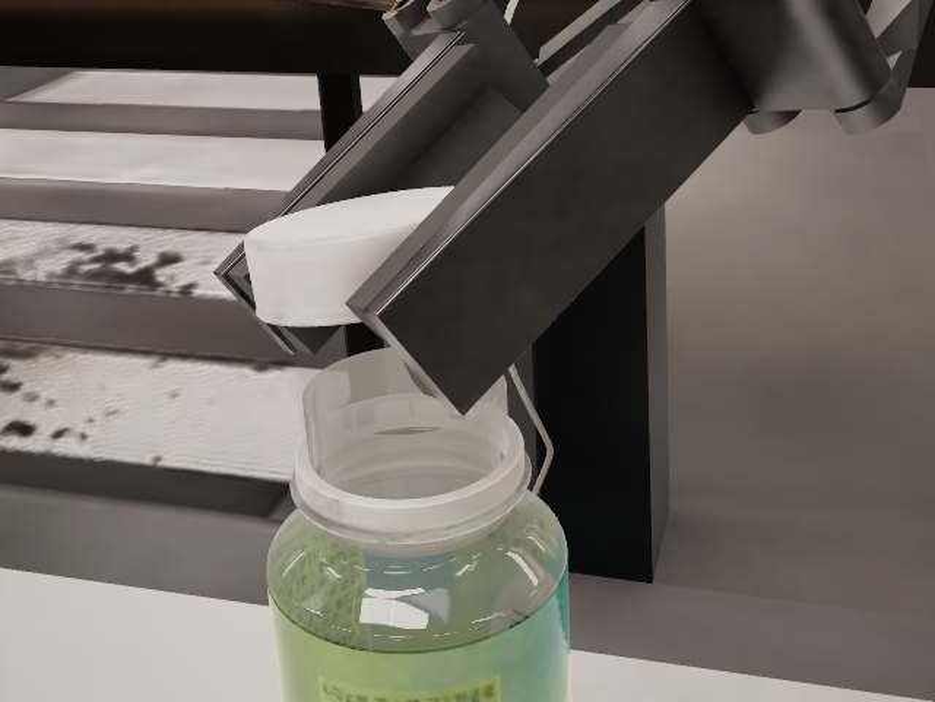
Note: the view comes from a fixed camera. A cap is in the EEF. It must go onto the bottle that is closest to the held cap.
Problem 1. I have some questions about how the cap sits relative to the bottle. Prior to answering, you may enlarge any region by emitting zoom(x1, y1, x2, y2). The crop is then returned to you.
zoom(170, 90, 550, 470)
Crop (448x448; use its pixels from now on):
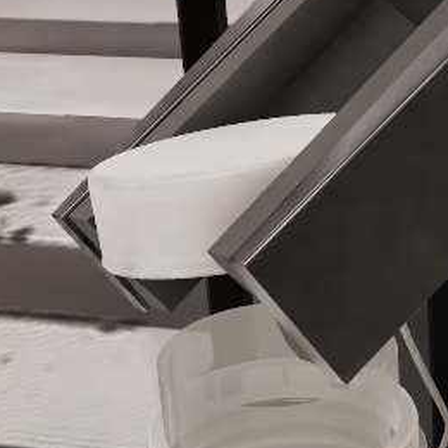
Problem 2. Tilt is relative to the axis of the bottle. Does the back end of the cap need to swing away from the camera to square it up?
No
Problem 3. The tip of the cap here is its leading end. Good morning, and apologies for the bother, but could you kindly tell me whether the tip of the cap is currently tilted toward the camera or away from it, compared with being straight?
Toward
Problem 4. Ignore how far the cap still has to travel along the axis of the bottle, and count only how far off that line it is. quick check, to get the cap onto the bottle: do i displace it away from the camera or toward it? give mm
away from the camera, 1.5 mm
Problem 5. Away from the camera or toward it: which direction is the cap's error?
Toward the camera.
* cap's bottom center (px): (250, 235)
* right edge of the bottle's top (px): (398, 343)
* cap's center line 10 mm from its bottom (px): (236, 163)
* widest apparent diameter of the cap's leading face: 297 px
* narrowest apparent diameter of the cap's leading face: 63 px
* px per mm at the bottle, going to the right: 7.0
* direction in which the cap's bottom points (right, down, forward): [0.16, 0.95, 0.27]
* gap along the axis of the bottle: 19.1 mm
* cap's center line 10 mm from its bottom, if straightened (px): (244, 165)
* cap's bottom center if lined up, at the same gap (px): (268, 229)
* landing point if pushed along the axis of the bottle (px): (260, 359)
